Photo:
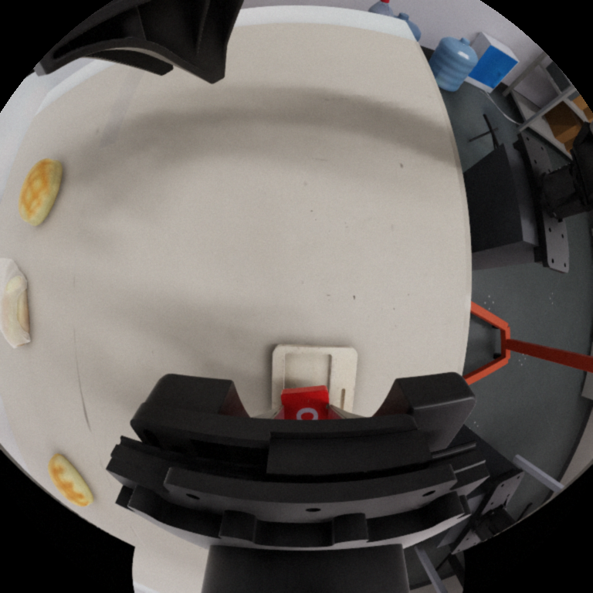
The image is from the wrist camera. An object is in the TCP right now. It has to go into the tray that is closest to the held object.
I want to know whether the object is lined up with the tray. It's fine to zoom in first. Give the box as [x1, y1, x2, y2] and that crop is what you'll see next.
[220, 300, 400, 480]
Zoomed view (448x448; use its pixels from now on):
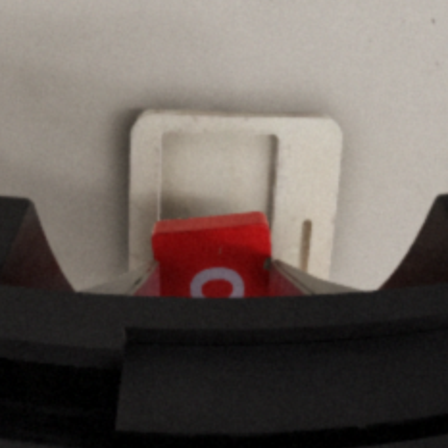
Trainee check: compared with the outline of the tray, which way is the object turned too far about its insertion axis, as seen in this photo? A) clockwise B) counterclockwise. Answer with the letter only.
B
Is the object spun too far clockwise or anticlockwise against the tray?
anticlockwise
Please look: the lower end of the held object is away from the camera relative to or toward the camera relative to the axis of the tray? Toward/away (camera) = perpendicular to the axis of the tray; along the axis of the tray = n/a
away
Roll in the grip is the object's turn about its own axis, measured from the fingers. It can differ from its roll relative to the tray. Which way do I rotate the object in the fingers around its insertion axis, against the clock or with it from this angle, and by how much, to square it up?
With the clock, 6°
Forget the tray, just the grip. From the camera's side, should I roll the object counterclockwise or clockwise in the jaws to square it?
clockwise
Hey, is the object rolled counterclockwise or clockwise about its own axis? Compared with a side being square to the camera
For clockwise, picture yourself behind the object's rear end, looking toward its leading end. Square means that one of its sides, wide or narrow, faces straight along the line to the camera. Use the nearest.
counterclockwise
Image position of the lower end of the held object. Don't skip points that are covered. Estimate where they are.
[214, 265]
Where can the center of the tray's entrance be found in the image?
[215, 243]
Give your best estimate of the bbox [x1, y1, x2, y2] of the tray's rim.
[155, 130, 280, 337]
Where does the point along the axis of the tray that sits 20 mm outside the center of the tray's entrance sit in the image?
[216, 273]
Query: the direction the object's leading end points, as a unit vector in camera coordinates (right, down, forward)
[0.03, -0.01, 1.00]
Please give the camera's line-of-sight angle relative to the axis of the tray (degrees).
25 deg
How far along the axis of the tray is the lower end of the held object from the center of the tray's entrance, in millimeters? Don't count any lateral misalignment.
10 mm
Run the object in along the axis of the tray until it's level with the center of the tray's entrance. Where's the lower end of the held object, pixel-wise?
[214, 250]
